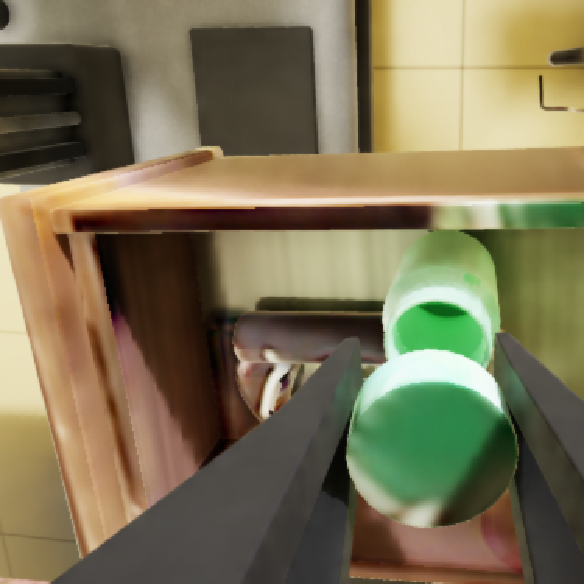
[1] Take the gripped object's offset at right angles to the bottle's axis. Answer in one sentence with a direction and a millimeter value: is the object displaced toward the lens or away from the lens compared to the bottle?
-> It is displaced 3.2 mm away from the lens.

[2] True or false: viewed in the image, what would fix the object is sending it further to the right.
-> False

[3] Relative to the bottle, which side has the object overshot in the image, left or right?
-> Right

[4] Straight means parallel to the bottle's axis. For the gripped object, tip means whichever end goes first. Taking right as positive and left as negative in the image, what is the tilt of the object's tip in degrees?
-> -7°
